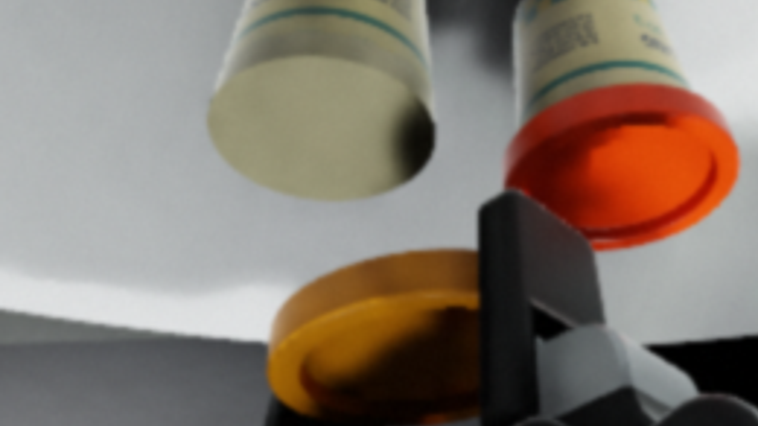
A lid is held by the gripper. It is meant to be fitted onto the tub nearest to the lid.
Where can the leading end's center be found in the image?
(426, 331)
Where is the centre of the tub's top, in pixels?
(325, 137)
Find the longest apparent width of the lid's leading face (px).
304 px
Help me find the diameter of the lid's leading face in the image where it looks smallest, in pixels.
140 px
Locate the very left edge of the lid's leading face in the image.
(270, 339)
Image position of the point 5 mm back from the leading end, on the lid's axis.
(428, 359)
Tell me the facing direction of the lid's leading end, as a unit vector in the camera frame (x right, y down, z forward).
[-0.14, -0.75, 0.65]
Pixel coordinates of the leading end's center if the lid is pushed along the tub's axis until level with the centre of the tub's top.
(426, 158)
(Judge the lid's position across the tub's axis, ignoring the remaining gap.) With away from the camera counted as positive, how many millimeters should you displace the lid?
-4.7 mm
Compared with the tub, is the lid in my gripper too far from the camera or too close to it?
It's too far from the camera.
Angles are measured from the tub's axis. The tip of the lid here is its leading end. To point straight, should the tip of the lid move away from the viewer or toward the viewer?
toward
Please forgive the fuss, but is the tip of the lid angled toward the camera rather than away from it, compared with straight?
No
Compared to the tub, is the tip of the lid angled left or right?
Left.
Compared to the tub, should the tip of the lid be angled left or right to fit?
Right.
